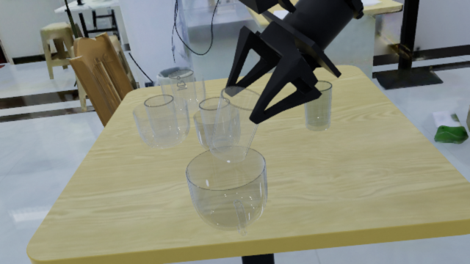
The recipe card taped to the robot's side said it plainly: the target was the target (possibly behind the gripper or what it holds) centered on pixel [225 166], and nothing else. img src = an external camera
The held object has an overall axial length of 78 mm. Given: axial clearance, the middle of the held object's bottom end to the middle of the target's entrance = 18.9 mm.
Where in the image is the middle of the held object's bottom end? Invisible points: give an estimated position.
[227, 151]
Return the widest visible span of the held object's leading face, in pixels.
37
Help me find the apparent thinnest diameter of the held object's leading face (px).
21
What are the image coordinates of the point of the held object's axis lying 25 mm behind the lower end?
[232, 135]
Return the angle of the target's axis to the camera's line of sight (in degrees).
57
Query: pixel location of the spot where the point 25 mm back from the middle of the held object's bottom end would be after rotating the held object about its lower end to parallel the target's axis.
[225, 134]
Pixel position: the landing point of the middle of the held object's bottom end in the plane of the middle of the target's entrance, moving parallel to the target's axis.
[229, 164]
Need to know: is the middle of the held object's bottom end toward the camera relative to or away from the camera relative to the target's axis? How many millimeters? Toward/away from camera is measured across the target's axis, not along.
Unclear from this view: somewhere between 4 mm toward and 6 mm away. A closer look or another angle would help.
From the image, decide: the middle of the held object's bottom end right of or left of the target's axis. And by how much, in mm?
5 mm right
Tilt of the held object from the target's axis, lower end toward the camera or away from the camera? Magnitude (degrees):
7 degrees away
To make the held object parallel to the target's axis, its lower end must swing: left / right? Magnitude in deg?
20 degrees right
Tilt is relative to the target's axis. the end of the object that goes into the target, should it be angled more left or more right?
right
